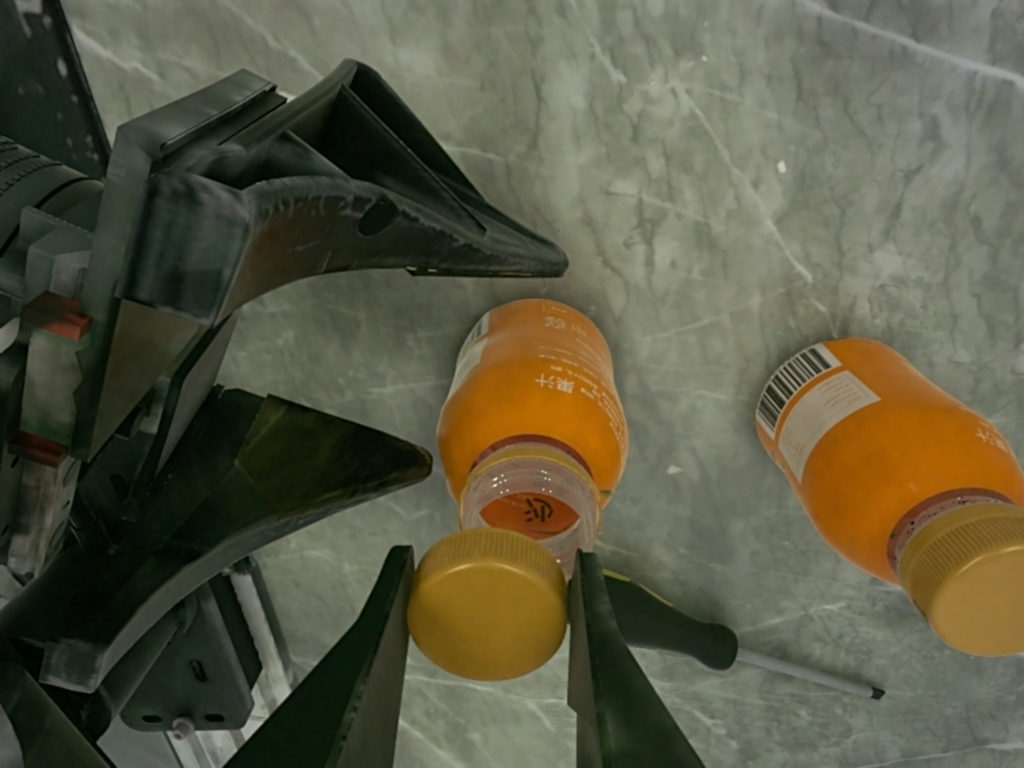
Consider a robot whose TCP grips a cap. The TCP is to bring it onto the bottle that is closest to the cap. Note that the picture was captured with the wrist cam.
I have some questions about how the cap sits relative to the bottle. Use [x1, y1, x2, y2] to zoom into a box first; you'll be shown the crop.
[330, 370, 620, 660]
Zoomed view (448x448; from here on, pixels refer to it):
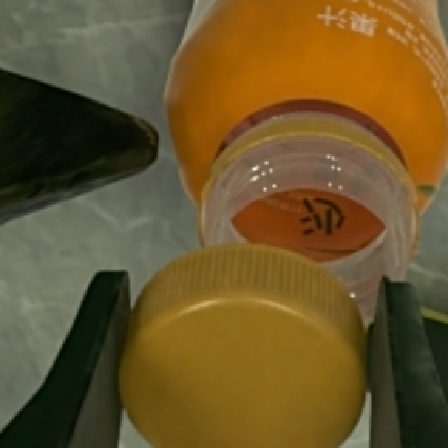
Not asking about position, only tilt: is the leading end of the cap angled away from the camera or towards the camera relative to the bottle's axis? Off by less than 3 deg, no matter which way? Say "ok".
ok
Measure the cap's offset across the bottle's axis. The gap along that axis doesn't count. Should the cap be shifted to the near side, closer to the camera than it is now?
Yes
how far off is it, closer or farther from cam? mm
farther, 12 mm
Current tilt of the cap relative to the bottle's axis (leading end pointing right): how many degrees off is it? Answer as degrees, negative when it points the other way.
-1
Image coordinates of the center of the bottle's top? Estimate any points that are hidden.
(306, 265)
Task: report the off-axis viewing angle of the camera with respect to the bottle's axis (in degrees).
39
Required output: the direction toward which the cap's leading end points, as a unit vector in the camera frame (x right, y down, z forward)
[0.03, -0.41, 0.91]
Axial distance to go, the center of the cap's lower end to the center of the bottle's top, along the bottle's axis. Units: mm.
6 mm
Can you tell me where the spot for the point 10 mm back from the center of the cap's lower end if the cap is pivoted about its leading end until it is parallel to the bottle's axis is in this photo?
(241, 383)
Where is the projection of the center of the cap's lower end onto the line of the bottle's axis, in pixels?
(305, 289)
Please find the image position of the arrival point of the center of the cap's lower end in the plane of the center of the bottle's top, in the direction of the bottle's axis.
(249, 313)
